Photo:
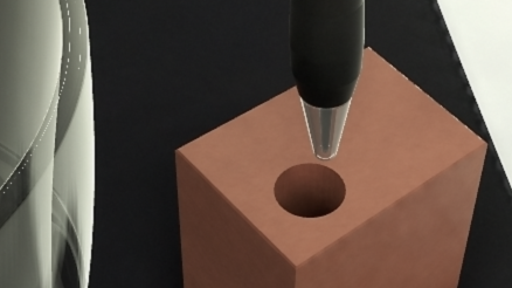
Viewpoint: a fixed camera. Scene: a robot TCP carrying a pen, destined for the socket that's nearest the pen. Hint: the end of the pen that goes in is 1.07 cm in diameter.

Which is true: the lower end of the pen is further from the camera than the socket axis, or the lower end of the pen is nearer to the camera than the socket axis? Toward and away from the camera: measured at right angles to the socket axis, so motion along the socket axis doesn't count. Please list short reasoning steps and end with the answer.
Lower end at (325, 153), socket at (310, 189)
Gap along the axis ≈ 14.6 mm
Pushed straight in, it lands at (321, 213)
Its miss has a component of 22.7 px nearer to the camera
Scale that way ≈ 4.63 px/mm
Offset = 22.7 / 4.63 = 4.9 mm
Answer: nearer
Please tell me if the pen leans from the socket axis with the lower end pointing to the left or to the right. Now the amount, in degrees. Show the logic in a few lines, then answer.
Lower end at (325, 153)
20 mm back along its center line: (326, 58)
If it were straight, that would be at (331, 59)
The difference has a component of 5.2 px to the left
At about 7.0 px/mm, that's 5.2 / 7.0 = 0.7 mm
Its top leans asin(0.7 / 20) = 2° that way, so its lower end points to the right
Answer: right, 2 deg
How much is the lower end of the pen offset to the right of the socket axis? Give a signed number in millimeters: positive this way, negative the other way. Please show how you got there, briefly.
Lower end at (325, 153), socket at (310, 189)
Gap along the axis ≈ 14.6 mm
Pushed straight in, it lands at (321, 213)
Its miss has a component of 12.5 px to the right
Scale that way ≈ 6.06 px/mm
Offset = 12.5 / 6.06 = 2.1 mm
Answer: 2.1
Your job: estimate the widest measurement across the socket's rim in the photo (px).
72 px
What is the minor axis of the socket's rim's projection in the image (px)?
54 px
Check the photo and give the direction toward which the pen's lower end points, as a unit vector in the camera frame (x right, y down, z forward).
[-0.11, 0.73, 0.67]
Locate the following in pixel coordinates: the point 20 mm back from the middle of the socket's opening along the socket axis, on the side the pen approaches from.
(314, 105)
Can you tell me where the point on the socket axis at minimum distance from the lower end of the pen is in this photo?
(313, 129)
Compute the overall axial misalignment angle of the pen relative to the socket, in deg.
2 deg
